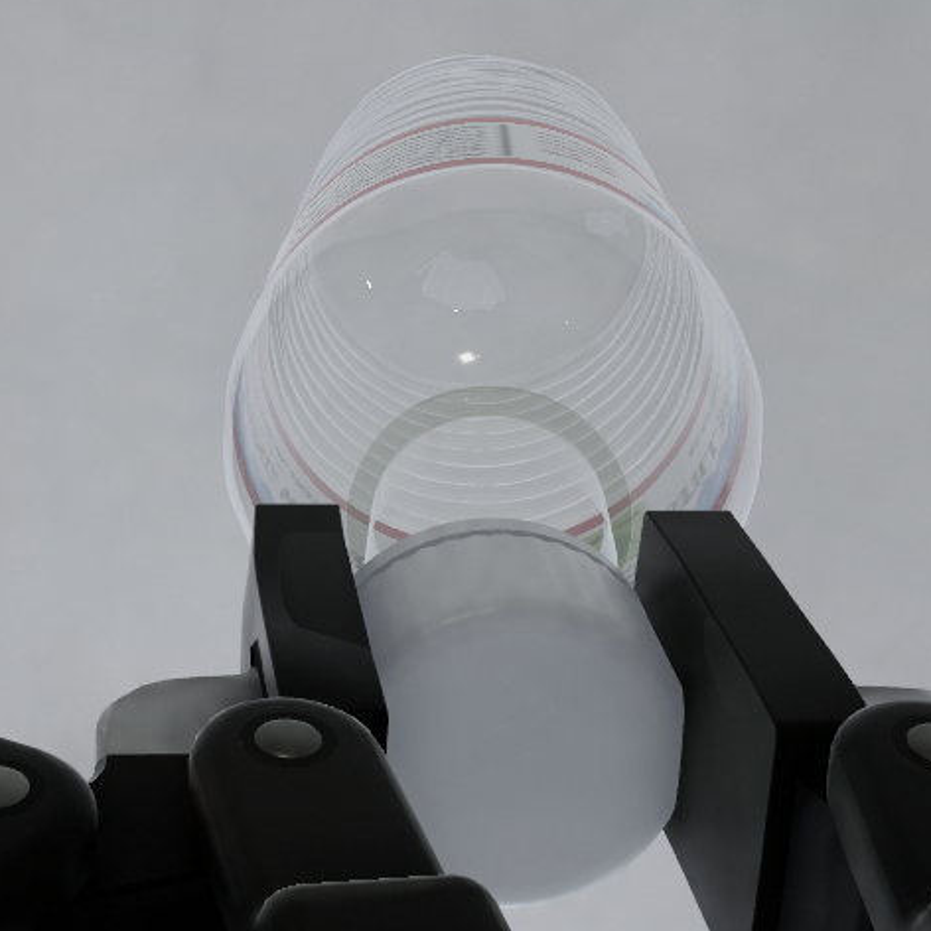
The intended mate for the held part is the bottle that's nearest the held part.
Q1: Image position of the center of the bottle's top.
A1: (487, 525)
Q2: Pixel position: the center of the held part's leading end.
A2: (480, 671)
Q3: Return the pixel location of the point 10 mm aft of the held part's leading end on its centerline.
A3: (501, 731)
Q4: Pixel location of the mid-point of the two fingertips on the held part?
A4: (478, 609)
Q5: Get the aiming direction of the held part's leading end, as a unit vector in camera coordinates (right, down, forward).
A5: [0.03, -0.37, 0.93]
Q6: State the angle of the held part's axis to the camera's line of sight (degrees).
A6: 29°
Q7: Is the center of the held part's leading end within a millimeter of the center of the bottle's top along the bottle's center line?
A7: No
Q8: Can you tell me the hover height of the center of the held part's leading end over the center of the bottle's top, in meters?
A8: 0.0462 m
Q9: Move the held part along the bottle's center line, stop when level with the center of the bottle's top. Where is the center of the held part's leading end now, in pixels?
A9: (474, 499)
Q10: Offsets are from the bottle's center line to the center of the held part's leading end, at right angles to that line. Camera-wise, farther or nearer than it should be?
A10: Nearer
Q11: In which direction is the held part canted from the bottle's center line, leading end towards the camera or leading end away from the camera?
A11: Towards
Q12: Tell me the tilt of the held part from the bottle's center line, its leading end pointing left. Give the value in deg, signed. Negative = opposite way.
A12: 9
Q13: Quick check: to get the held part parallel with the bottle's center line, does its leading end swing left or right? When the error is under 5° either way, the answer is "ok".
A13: Right
